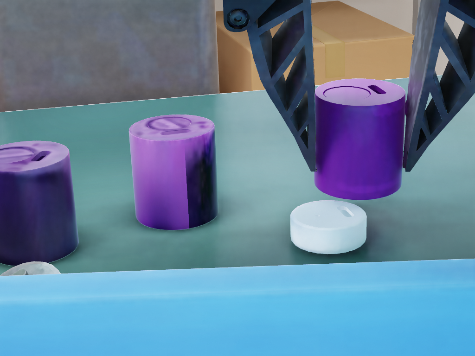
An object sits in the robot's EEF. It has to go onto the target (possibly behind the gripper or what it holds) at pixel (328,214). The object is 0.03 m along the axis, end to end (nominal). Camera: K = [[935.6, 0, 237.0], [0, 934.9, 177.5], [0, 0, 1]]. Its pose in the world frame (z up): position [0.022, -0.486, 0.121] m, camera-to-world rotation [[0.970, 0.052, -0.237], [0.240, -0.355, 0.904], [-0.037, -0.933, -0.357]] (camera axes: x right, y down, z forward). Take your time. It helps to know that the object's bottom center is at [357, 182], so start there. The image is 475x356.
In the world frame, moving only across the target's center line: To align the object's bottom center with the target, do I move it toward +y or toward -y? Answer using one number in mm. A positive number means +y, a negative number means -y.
-16

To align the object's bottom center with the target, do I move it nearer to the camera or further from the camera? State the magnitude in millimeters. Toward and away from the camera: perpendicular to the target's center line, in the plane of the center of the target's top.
nearer, 15 mm

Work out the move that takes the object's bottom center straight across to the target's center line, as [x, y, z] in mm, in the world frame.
[-6.8, -16.5, 0.0]

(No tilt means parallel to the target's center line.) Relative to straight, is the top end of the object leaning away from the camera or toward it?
It leans 2 degrees toward the camera.

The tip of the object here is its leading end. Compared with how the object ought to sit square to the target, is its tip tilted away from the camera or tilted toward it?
Away from the camera

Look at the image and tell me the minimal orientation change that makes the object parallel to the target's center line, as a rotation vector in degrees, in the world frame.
[-2, -1, 0]

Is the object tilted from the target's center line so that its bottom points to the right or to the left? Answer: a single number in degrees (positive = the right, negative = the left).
-1

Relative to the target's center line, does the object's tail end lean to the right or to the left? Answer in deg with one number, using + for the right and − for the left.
1

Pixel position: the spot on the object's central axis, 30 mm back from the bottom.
[359, 91]

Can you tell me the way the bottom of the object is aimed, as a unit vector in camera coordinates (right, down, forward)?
[0.03, 0.92, 0.39]

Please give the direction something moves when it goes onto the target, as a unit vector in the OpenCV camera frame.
[0.04, 0.93, 0.36]

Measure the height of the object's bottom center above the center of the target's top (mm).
4 mm

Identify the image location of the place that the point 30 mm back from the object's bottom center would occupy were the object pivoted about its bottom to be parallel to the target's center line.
[358, 90]

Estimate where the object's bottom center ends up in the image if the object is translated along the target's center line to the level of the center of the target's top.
[357, 195]
